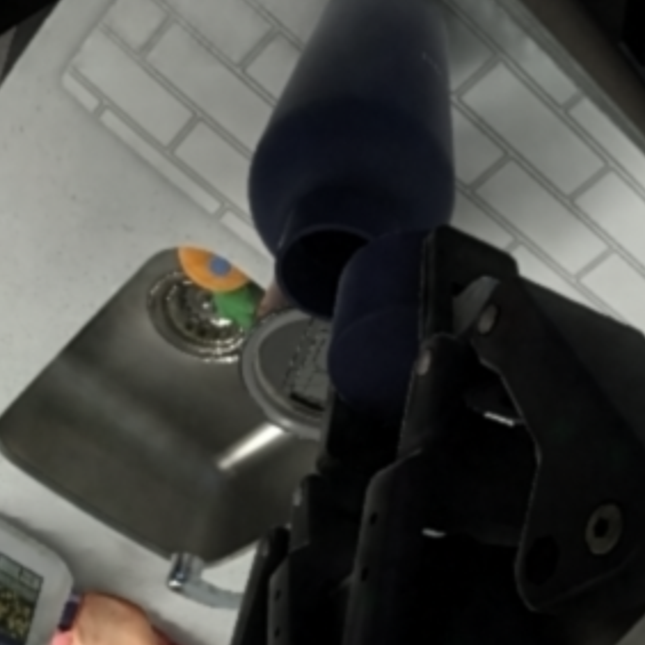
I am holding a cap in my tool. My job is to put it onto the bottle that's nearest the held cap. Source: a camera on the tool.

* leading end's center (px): (424, 294)
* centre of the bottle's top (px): (336, 276)
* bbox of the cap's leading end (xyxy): [339, 227, 508, 352]
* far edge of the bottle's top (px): (333, 323)
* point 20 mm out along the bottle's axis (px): (328, 320)
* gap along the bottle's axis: 26 mm
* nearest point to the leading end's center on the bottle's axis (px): (326, 333)

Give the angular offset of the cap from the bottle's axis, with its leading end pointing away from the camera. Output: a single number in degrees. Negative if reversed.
-3

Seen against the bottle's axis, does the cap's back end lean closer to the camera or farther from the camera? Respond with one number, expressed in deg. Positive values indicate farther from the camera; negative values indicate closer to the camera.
3

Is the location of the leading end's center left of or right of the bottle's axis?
right

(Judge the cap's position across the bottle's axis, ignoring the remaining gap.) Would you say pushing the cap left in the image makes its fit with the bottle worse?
No

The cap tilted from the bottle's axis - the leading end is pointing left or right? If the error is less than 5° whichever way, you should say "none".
none

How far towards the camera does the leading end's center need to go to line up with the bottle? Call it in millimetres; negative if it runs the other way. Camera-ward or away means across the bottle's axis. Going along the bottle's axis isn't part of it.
-17

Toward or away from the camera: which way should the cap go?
Away from the camera
